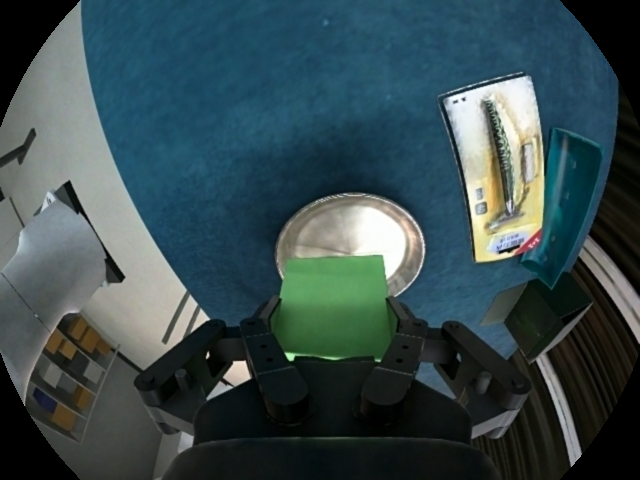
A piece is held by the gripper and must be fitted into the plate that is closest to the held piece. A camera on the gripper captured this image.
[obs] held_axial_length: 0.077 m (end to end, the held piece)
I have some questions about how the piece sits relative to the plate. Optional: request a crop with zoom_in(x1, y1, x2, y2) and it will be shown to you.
zoom_in(130, 70, 460, 400)
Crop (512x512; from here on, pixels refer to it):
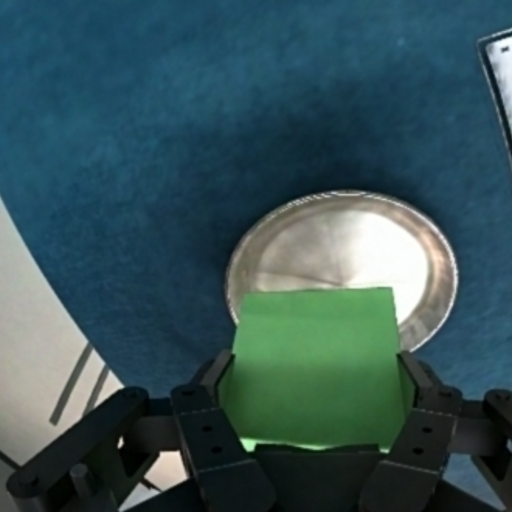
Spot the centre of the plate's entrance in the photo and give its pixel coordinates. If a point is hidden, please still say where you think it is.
(343, 300)
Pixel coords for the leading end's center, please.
(318, 330)
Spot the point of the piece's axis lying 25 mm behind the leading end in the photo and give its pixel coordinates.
(319, 370)
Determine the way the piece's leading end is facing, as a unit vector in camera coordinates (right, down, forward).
[0.01, -0.63, 0.77]
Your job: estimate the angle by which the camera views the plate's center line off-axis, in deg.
42.0
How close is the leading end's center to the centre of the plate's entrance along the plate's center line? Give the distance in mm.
27 mm
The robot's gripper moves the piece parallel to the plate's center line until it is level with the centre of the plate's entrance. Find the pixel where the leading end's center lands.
(317, 296)
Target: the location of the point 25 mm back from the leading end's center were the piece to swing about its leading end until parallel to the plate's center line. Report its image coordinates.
(319, 368)
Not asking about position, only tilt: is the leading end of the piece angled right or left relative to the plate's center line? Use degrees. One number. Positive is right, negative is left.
-0.5
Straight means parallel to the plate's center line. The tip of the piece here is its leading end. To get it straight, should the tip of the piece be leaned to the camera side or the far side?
Lean it 3.5° to the far side.
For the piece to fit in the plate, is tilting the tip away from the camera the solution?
Yes
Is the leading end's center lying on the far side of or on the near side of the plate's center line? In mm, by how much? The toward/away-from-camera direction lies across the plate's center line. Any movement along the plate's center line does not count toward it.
4 mm to the near side
